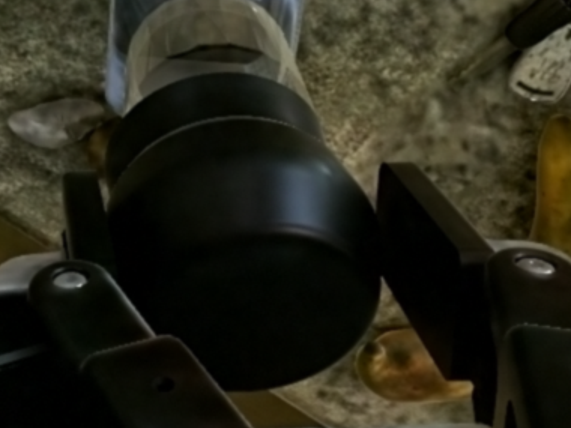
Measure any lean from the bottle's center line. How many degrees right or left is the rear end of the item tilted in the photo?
4° right.
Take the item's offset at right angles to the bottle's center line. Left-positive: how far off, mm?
2.0 mm
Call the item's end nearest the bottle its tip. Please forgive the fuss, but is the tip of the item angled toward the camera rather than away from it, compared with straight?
Yes
